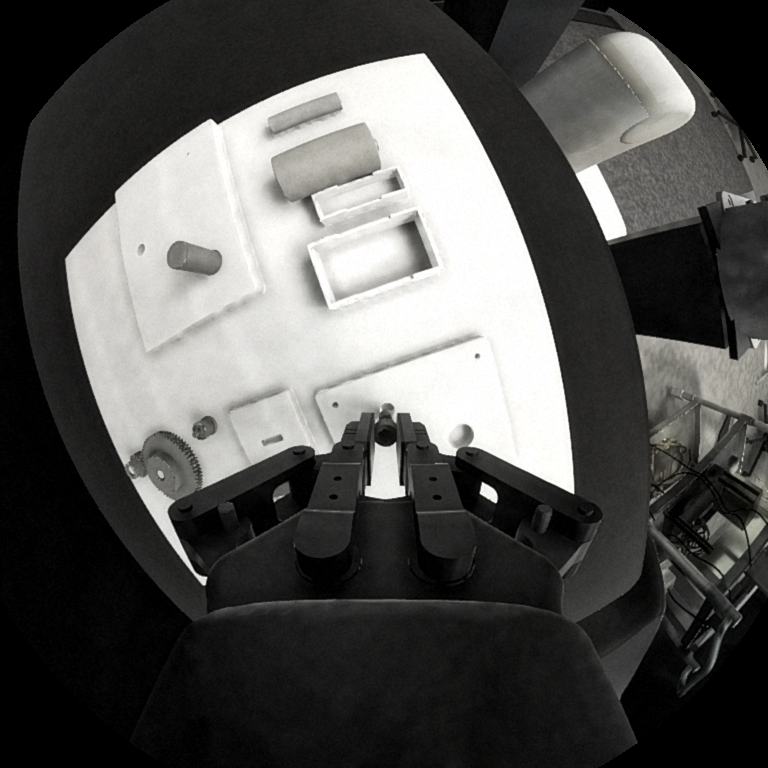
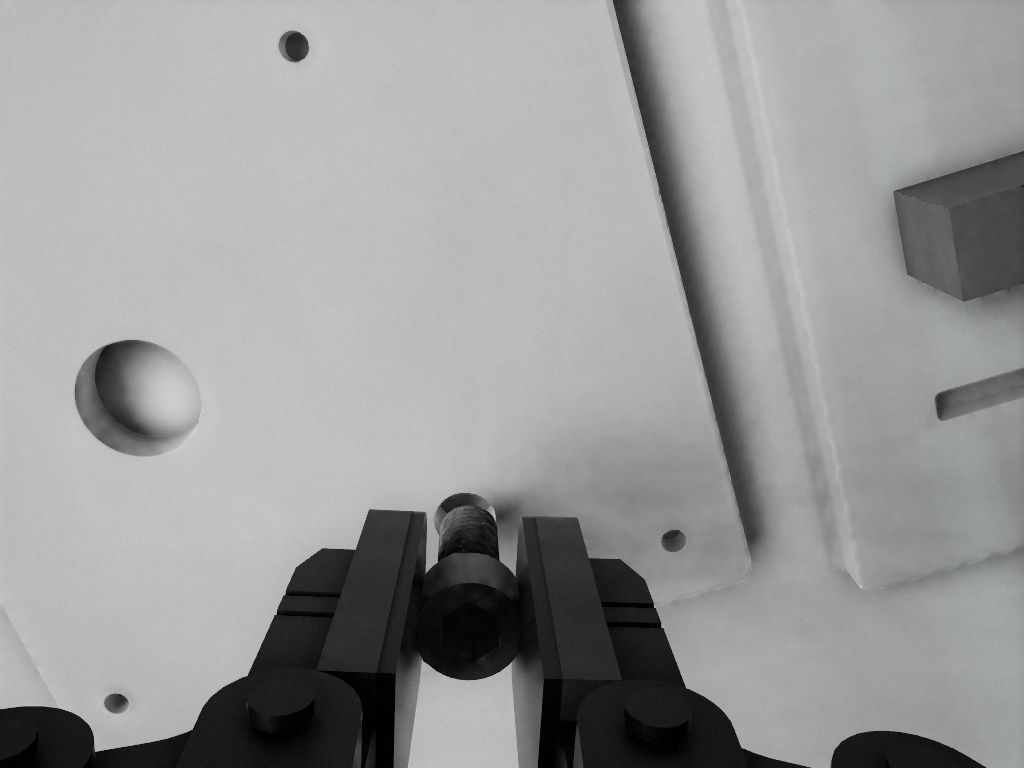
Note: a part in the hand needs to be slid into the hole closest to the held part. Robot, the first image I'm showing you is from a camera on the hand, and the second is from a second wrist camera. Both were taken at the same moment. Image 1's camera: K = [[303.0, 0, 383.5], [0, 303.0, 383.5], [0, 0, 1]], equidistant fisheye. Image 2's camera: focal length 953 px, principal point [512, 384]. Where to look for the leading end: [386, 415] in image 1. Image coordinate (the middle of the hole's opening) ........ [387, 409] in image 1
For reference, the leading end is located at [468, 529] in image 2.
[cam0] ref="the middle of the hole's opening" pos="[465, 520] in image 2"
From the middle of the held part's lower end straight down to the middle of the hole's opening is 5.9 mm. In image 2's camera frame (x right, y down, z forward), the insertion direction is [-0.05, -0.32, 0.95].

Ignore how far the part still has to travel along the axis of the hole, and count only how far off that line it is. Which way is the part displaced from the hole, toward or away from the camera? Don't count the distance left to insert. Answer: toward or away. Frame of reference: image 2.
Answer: toward
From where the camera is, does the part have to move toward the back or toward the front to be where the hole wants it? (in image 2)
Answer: back
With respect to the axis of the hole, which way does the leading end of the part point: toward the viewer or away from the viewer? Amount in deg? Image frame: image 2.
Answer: away, 3°
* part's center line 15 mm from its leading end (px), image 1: [386, 425]
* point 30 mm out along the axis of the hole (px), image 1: [386, 427]
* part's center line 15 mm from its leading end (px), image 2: [468, 578]
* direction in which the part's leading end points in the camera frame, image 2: [-0.05, -0.27, 0.96]
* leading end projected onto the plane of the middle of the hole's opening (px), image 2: [468, 511]
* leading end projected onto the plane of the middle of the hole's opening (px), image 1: [386, 412]
